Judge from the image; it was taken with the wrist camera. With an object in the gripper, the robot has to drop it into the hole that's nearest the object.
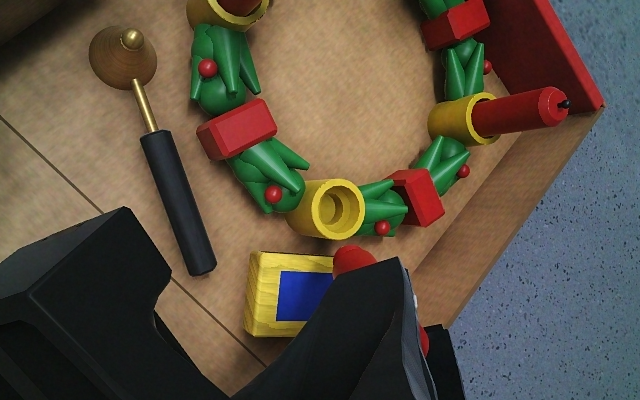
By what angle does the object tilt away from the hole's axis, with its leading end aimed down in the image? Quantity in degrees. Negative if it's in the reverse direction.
-19

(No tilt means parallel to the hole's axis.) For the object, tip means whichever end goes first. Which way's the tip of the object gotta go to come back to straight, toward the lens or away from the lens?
Toward

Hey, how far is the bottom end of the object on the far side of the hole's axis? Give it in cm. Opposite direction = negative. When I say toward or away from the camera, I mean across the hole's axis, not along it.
-0.2

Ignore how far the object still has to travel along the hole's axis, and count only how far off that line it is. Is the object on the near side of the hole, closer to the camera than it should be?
Yes

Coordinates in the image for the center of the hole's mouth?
(339, 209)

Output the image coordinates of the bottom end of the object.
(348, 258)

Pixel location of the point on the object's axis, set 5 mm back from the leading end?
(351, 264)

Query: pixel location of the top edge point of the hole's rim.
(342, 185)

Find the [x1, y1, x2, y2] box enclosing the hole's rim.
[318, 185, 359, 232]

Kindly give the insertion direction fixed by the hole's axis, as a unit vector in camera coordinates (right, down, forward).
[-0.46, 0.00, 0.89]

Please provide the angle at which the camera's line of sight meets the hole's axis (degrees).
30

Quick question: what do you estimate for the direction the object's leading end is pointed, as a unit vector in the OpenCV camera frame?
[-0.17, -0.29, 0.94]

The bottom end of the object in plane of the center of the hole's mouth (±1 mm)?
No

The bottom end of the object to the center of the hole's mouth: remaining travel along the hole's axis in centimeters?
1.4 cm

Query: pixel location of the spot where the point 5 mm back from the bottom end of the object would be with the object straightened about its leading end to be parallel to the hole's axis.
(355, 260)

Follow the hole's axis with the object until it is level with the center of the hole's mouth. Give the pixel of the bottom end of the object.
(330, 255)

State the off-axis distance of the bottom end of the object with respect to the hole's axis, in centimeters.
1.8
